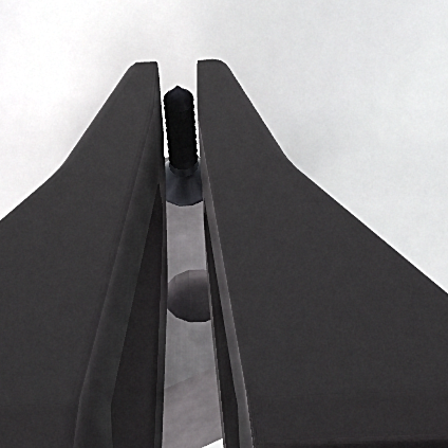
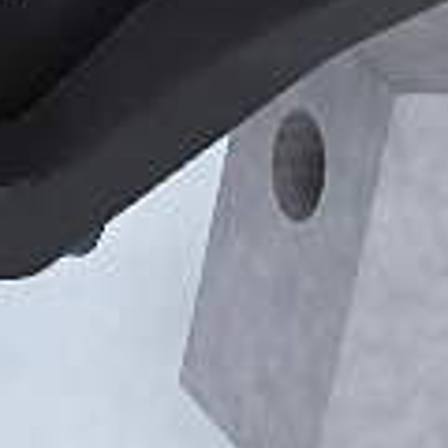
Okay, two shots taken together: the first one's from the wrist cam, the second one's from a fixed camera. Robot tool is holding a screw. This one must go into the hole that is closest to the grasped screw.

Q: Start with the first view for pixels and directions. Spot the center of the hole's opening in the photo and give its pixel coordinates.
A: [196, 295]
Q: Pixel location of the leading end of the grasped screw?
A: [185, 182]
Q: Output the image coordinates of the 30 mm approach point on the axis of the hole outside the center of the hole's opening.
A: [189, 127]
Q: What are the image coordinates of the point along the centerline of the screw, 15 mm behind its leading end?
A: [179, 106]
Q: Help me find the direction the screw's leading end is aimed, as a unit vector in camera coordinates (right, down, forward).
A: [0.05, 0.66, 0.75]
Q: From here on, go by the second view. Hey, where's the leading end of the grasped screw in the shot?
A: [81, 209]
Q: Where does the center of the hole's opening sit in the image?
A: [298, 165]
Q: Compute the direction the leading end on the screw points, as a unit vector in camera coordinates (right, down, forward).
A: [0.77, 0.09, 0.63]
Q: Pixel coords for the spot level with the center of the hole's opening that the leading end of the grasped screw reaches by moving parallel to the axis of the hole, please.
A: [282, 209]
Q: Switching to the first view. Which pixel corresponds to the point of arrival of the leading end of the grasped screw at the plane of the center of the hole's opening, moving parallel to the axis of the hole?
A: [189, 270]
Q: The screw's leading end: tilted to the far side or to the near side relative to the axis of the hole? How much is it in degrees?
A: Far side, 9°
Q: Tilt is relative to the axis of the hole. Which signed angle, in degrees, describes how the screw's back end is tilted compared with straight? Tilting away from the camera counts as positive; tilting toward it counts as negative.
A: -9°
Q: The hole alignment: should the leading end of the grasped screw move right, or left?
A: Right
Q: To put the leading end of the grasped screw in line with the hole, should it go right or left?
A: Right
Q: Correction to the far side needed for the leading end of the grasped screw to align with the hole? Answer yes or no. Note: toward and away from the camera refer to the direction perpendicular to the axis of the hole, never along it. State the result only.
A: No
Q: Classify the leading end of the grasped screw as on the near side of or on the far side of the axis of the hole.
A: Far side
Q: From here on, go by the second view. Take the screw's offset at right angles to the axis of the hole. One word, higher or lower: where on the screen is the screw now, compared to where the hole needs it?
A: lower
